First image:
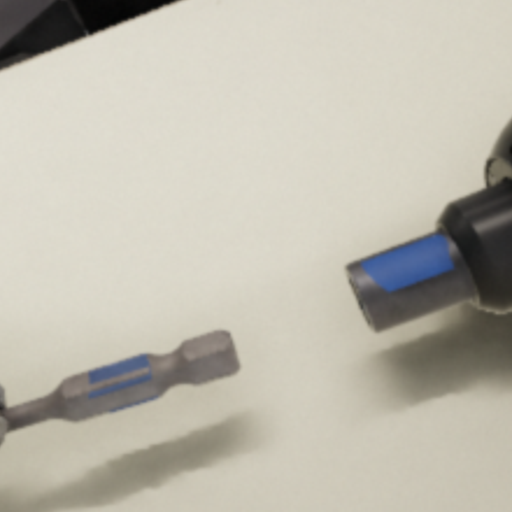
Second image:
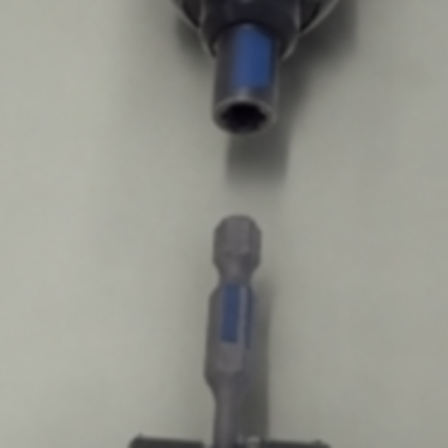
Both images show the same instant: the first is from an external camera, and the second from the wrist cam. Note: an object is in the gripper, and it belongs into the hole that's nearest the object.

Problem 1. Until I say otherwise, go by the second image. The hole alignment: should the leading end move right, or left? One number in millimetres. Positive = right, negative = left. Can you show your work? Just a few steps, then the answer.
Leading end at (238, 224), hole at (243, 118)
Gap along the axis ≈ 19.1 mm
Pushed straight in, it lands at (245, 120)
Its miss has a component of 1.7 px right
Scale that way ≈ 6.26 px/mm
Offset = 1.7 / 6.26 = 0.3 mm
Final answer: -0.3
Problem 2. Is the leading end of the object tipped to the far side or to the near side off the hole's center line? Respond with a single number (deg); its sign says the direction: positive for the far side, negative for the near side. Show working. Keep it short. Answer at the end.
Leading end at (238, 224)
30 mm back along its center line: (227, 409)
If it were straight, that would be at (226, 415)
The difference has a component of 5.1 px to the near side
At about 2.13 px/mm, that's 5.1 / 2.13 = 2.4 mm
Its tail end leans asin(2.4 / 30) = 5° that way, so its leading end points to the far side
Final answer: 5
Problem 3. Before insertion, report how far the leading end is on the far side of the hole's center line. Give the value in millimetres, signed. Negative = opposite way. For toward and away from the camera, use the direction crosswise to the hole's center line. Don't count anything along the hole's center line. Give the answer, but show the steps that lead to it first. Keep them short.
The second image: leading end at (238, 224), hole at (243, 118)
The first image: leading end at (235, 349), hole at (358, 299)
Let g be the gap along the axis, d the offset away from the second image's camera, and s the offset to the right in the second image
s ≈ 0.3 mm
In the second image it looks 15.8 mm out along the axis: 0.81 g + 0.59 d = 15.8
In the first image it looks 19.0 mm out along the axis: 1.0 g + 0.05 d - 0.04 s = 19.0
Solving: g = 19.0 mm, d = 0.7 mm
Final answer: 0.7
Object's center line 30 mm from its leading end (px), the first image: (43, 409)
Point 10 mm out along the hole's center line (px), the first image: (292, 324)
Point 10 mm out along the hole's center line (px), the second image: (240, 171)
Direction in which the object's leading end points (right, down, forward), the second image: [0.09, -0.87, 0.48]
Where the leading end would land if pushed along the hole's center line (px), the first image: (360, 303)
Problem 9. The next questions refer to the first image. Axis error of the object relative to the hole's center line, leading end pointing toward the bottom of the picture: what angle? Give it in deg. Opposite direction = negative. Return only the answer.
3
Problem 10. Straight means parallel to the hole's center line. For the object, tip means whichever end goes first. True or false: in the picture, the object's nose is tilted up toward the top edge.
False
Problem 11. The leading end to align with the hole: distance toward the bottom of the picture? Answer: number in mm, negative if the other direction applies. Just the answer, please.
-0.6
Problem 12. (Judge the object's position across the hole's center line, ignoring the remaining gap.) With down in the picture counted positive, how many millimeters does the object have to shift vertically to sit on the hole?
-0.6 mm
